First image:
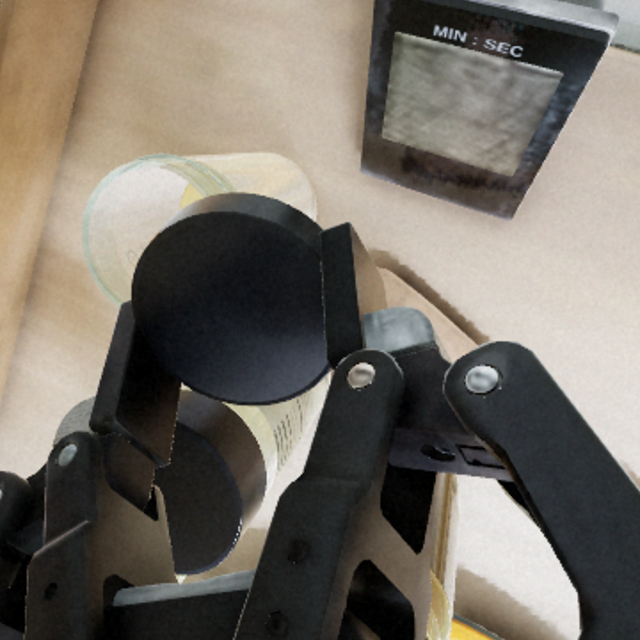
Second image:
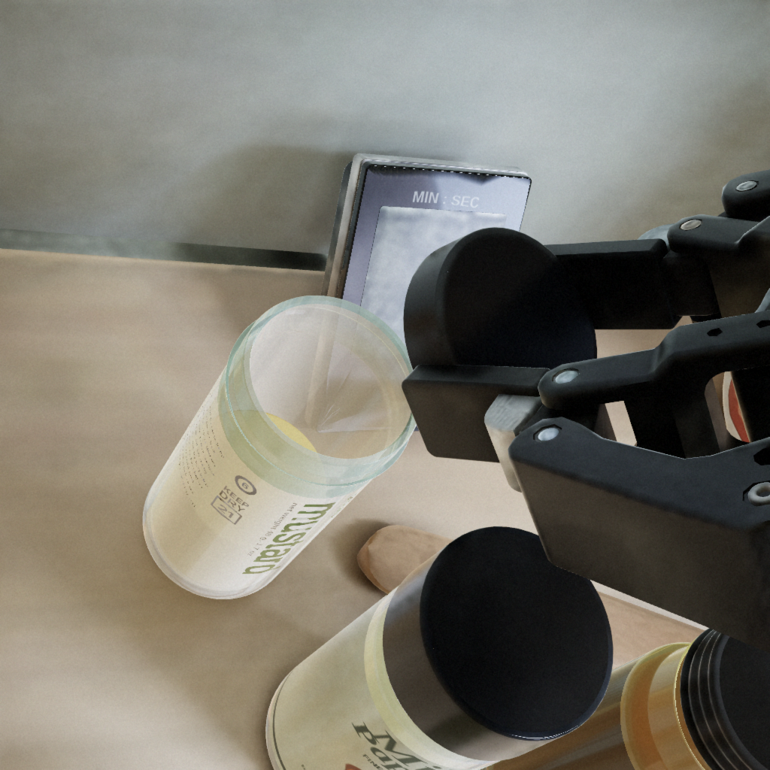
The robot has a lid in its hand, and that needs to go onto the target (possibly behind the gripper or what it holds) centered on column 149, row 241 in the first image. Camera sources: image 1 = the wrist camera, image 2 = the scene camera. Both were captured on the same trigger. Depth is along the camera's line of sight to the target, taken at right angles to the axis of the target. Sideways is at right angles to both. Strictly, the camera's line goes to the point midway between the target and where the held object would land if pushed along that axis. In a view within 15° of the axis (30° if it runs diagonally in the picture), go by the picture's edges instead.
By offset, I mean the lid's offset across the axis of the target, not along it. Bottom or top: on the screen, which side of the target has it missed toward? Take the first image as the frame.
bottom

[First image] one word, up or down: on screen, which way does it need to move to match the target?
up

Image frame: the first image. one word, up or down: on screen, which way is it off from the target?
down

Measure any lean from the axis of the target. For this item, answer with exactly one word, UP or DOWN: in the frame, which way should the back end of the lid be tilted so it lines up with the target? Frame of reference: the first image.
UP

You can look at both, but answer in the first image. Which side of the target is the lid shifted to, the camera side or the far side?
The camera side, 27.8 mm.

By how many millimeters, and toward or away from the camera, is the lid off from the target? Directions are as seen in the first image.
27.8 mm toward the camera.

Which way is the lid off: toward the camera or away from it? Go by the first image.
Toward the camera, 27.8 mm.
